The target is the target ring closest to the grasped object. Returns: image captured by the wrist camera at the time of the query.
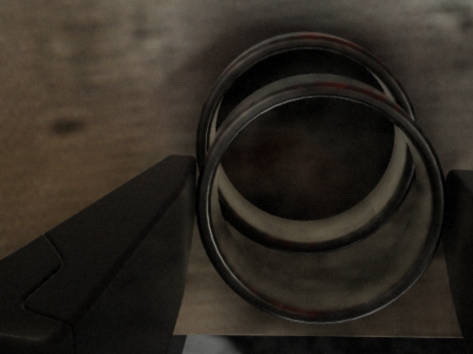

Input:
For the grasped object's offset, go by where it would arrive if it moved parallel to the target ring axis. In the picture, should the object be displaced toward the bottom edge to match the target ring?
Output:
No

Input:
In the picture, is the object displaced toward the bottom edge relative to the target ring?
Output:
Yes

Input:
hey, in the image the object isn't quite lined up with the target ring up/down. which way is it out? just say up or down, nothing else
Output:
down

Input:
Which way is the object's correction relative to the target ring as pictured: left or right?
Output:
Left
